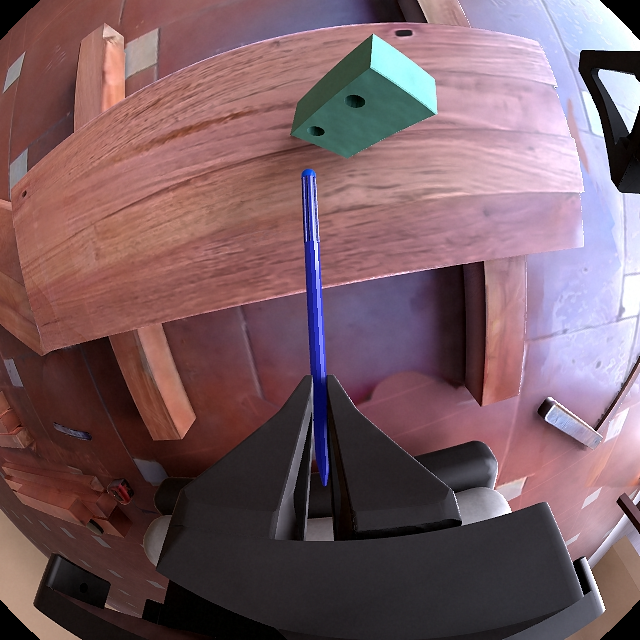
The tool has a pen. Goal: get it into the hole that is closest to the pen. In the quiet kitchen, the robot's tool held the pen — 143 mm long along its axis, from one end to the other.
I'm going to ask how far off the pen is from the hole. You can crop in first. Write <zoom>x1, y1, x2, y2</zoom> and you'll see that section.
<zoom>230, 80, 390, 240</zoom>
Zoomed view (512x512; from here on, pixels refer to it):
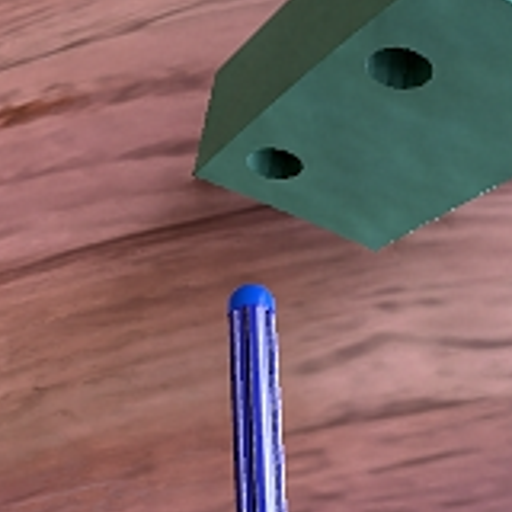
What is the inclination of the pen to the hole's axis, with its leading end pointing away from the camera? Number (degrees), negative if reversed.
7.4
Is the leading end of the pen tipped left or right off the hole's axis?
left
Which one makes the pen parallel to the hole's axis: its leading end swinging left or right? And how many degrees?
9.7° right
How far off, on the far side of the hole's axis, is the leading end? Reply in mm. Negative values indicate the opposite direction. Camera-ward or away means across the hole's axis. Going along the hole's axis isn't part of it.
-8
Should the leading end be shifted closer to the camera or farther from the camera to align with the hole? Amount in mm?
8 mm farther
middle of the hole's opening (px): (274, 164)
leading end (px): (250, 293)
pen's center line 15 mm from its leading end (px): (254, 379)
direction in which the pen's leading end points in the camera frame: [-0.05, -1.00, 0.08]
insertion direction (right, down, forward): [0.13, -0.99, -0.03]
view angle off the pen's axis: 56.2°
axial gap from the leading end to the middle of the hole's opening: 30 mm
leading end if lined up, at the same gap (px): (248, 314)
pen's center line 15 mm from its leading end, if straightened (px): (235, 383)
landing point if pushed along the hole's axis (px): (277, 138)
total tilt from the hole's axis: 12.2°
